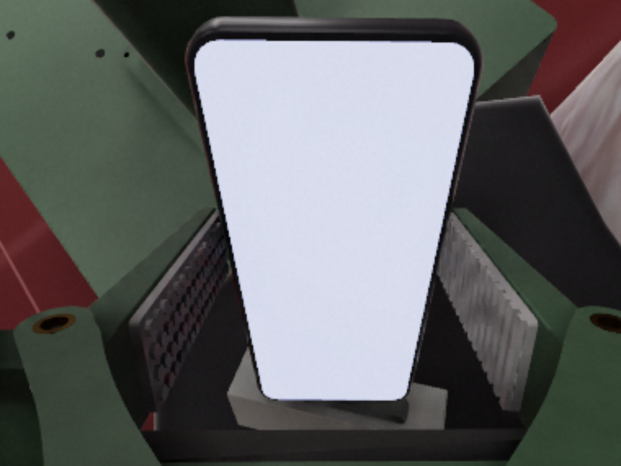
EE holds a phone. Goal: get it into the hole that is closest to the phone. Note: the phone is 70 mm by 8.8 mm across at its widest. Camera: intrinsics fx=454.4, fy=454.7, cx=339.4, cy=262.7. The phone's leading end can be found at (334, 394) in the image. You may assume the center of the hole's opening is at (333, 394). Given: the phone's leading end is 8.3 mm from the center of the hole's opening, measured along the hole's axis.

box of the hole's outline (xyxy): [257, 366, 410, 425]
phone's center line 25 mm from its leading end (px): (334, 365)
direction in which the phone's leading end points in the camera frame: [-0.01, 0.72, 0.70]
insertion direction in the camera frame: [0.00, 0.68, 0.73]
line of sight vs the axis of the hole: 27 degrees
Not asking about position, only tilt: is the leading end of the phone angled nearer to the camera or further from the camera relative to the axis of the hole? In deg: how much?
nearer, 3 degrees
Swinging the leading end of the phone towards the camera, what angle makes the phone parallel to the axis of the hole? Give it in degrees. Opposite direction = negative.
-3
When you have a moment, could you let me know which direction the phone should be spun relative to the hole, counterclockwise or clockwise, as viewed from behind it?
Clockwise
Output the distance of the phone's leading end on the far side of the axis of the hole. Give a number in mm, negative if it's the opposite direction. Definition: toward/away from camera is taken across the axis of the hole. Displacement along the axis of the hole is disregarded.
-4.1
